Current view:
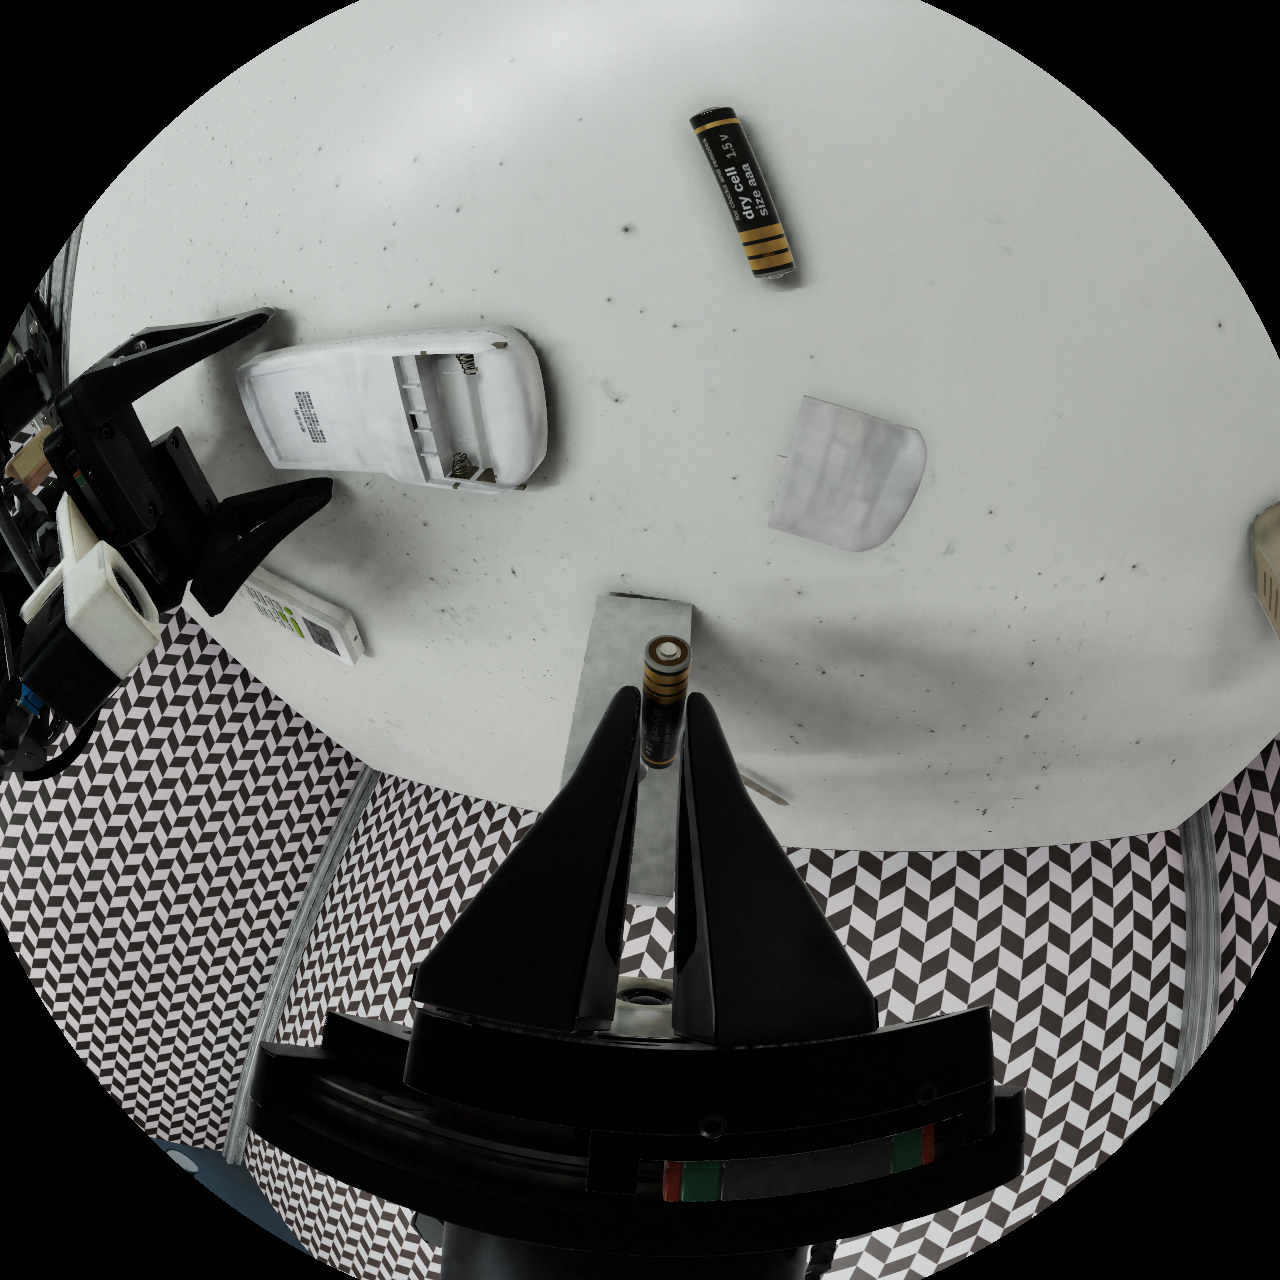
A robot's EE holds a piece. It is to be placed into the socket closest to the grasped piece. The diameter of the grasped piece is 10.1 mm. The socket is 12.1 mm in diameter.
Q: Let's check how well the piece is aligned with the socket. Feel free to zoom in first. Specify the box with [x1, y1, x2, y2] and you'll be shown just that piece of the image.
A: [570, 680, 740, 850]
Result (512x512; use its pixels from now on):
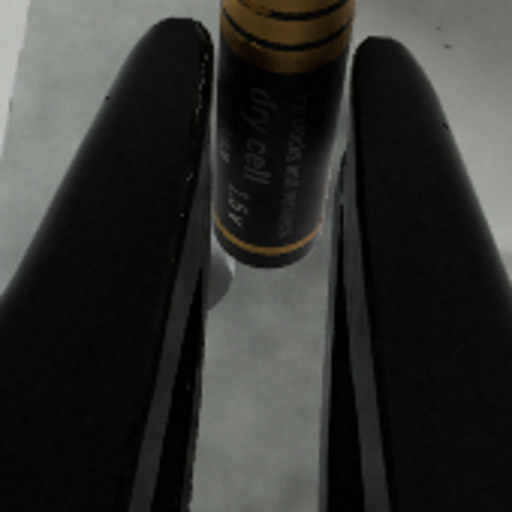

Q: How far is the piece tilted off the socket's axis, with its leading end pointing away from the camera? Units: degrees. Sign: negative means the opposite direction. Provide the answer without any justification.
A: -8

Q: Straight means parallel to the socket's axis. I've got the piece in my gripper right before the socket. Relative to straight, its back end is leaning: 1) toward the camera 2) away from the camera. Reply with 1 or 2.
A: 2

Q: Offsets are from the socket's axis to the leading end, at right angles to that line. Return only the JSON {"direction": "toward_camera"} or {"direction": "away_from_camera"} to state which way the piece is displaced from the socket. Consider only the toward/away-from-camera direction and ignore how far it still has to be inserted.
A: {"direction": "toward_camera"}
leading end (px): [266, 228]
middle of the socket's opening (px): [175, 265]
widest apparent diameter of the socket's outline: 117 px
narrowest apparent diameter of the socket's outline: 107 px
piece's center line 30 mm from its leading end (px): [286, 26]
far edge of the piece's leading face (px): [268, 182]
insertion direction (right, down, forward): [-0.02, 0.60, 0.80]
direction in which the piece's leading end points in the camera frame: [-0.02, 0.70, 0.71]
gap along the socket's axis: 18.3 mm
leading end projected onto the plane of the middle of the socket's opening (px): [257, 296]
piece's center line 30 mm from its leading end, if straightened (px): [287, 70]
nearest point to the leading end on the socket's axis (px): [175, 193]
